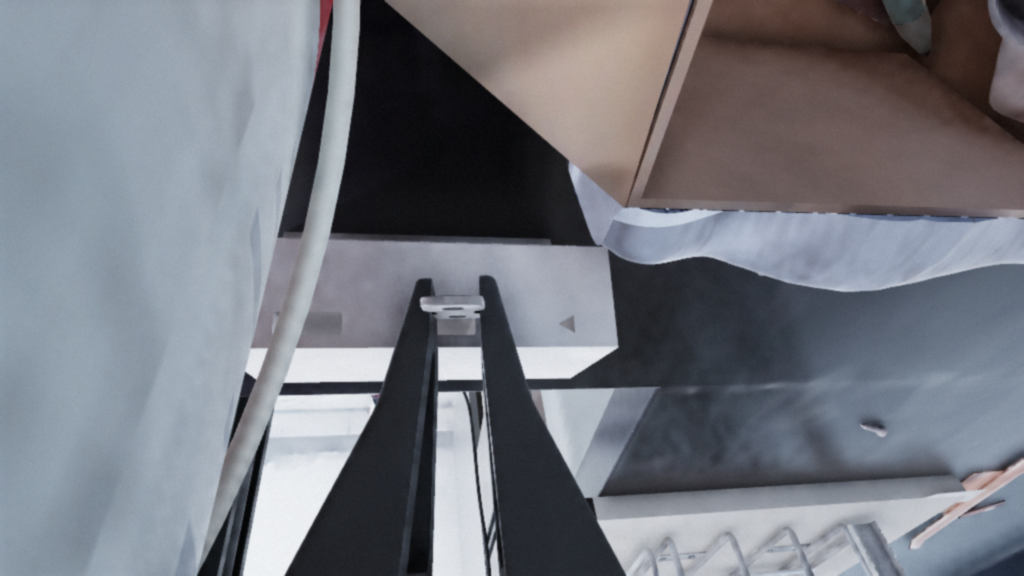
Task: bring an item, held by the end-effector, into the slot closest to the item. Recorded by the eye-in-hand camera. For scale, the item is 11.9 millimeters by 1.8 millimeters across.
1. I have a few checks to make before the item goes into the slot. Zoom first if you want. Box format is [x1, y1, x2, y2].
[370, 200, 540, 370]
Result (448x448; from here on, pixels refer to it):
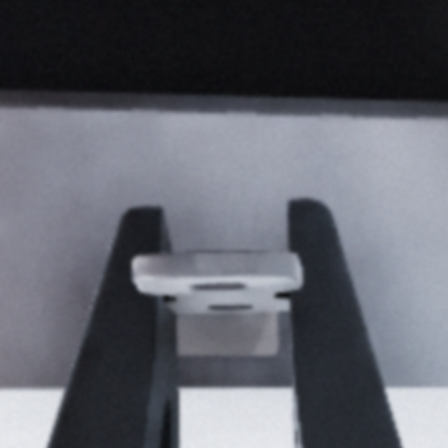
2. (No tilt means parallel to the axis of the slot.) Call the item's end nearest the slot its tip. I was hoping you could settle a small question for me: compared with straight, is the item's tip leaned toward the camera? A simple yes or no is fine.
No
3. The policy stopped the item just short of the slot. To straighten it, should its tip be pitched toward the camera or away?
Its tip should be pitched toward the camera.
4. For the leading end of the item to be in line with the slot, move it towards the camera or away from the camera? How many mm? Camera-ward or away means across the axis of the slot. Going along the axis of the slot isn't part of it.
2 mm towards
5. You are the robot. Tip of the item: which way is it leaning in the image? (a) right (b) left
a
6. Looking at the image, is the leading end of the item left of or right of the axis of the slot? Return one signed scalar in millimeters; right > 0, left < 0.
3
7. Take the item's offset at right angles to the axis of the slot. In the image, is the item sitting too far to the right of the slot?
Yes
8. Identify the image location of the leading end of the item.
(233,303)
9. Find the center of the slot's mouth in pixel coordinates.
(194,325)
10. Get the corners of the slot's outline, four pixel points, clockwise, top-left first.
(109,296), (276,297), (278,354), (109,355)
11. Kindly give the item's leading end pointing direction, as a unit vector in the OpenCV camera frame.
[-0.06, 0.11, 0.99]
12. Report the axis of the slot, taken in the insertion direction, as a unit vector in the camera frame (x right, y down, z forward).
[-0.18, 0.32, 0.93]
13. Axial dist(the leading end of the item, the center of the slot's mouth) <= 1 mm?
no
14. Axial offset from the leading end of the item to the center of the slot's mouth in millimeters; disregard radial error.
5 mm
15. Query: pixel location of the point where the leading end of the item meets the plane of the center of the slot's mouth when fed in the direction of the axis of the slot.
(228,317)
